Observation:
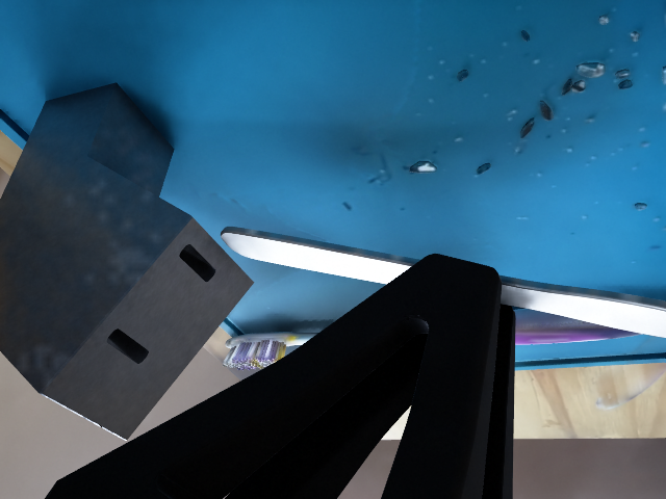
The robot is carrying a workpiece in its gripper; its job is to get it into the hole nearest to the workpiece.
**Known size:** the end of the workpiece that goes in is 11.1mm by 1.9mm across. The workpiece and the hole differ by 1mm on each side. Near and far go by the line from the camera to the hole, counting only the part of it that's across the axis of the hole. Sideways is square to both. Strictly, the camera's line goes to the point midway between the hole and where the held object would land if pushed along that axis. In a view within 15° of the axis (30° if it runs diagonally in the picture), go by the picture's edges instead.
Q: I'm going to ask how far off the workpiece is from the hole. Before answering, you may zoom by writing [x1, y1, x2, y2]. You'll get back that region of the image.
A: [120, 140, 370, 390]
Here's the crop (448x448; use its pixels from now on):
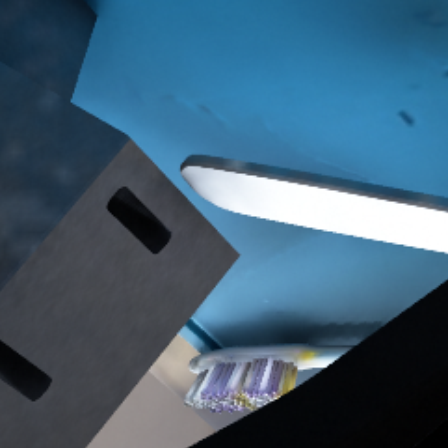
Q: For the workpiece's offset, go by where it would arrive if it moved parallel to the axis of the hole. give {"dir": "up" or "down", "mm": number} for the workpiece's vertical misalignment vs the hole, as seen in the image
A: {"dir": "up", "mm": 8.2}
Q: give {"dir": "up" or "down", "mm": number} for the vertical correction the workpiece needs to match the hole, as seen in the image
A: {"dir": "down", "mm": 8.2}
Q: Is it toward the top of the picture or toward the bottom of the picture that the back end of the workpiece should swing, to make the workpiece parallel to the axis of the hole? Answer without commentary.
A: Down
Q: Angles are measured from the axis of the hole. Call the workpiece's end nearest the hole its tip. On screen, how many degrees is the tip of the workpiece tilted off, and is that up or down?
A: 13.9°, down
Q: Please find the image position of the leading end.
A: (188,178)
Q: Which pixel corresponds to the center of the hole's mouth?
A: (140,221)
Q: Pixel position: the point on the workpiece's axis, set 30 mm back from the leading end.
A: (364,210)
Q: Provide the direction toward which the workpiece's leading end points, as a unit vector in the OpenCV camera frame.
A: [-0.79, -0.14, 0.59]
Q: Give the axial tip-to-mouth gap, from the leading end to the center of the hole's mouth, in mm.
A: 3.5 mm
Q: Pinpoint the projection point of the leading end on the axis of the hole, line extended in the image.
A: (155,231)
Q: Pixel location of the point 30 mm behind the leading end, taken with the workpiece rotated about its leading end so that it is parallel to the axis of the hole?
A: (341,267)
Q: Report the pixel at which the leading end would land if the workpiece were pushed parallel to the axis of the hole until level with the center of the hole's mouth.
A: (172,169)
